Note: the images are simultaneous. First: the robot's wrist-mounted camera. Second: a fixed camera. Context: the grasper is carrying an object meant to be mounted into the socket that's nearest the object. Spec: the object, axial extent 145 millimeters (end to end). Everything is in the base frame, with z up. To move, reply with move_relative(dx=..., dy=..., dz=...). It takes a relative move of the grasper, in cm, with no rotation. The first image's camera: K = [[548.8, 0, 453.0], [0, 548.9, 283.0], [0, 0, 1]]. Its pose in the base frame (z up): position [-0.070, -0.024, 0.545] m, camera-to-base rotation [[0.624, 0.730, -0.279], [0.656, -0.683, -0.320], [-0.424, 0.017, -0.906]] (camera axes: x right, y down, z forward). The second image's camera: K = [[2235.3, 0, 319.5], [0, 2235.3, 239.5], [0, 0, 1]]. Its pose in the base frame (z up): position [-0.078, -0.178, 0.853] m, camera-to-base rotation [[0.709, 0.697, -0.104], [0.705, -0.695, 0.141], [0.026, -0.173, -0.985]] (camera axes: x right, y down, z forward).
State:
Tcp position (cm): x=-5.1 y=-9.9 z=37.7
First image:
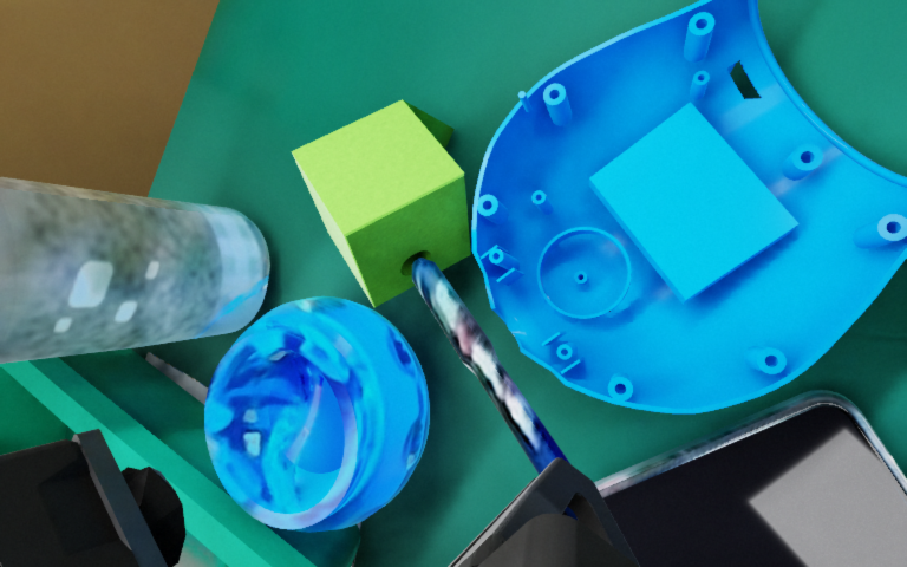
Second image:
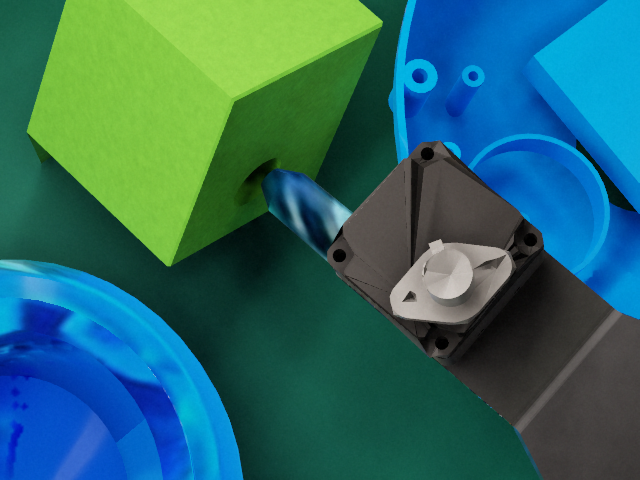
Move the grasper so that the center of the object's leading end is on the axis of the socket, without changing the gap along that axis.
move_relative(dx=0.1, dy=-0.2, dz=-0.3)
